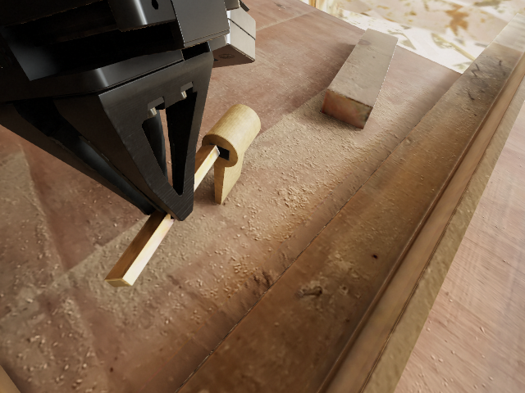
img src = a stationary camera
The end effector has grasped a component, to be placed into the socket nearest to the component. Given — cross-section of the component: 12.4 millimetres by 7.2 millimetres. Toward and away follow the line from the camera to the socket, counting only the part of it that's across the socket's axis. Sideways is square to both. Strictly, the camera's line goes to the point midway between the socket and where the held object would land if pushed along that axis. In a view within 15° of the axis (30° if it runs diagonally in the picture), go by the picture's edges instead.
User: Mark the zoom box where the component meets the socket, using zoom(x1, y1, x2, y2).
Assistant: zoom(170, 90, 270, 190)
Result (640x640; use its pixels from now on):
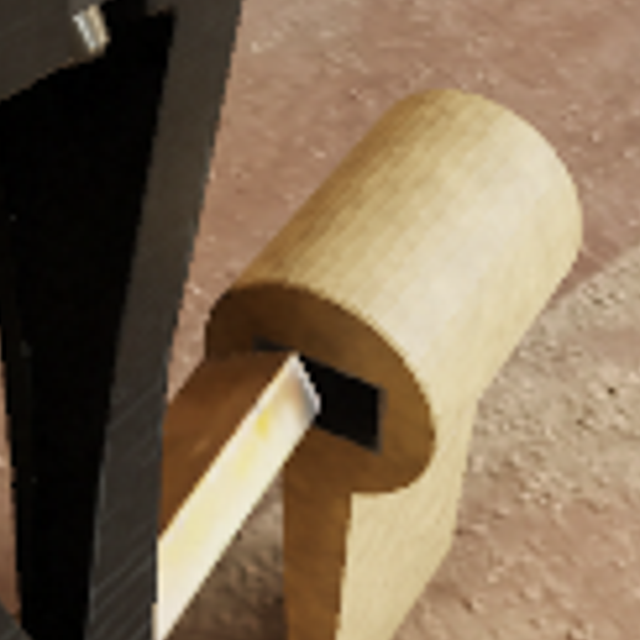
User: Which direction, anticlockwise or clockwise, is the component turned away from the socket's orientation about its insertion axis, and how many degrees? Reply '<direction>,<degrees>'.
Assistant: anticlockwise,29
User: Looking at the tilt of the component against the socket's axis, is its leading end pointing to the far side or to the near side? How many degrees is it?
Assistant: Far side, 3 degrees
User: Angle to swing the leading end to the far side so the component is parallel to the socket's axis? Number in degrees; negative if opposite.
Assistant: -3
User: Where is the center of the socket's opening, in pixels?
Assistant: (317, 395)
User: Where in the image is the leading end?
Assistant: (264, 378)
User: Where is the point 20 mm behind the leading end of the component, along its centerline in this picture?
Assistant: (178, 502)
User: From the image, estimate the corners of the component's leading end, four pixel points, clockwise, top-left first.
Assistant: (201, 355), (297, 345), (326, 401), (232, 409)
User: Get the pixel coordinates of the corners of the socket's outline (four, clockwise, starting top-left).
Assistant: (257, 337), (380, 388), (376, 451), (257, 401)
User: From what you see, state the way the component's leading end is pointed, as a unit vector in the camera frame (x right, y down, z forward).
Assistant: [0.31, -0.72, 0.62]
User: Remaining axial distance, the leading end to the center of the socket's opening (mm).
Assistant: 3 mm
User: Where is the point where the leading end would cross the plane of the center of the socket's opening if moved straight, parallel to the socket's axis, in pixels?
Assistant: (277, 362)
